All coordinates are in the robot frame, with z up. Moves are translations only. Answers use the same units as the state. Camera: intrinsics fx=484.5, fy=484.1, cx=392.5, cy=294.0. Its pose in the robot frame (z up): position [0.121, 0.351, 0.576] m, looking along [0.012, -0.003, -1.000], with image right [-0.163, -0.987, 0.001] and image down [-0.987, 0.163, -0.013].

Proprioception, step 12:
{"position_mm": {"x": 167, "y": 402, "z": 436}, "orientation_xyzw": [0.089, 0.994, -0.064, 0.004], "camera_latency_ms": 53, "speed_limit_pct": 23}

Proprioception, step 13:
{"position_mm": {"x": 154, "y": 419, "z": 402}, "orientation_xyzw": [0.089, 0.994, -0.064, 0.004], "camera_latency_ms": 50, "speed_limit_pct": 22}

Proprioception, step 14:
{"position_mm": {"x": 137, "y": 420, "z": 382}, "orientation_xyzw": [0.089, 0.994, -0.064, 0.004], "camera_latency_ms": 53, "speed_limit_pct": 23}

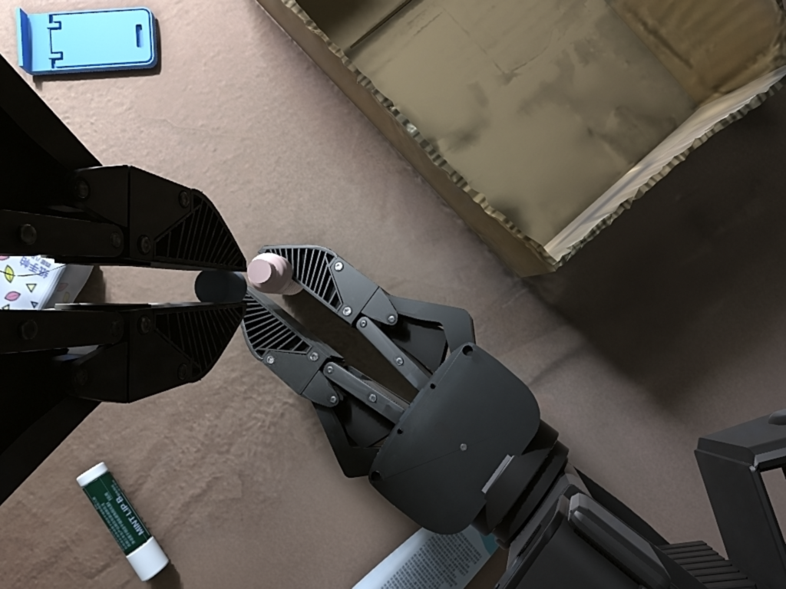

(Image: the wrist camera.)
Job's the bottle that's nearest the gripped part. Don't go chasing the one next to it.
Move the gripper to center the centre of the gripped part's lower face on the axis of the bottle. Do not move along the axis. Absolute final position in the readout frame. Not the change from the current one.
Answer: {"x": 145, "y": 415, "z": 382}
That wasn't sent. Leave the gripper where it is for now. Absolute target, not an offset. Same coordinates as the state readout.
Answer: {"x": 137, "y": 420, "z": 382}
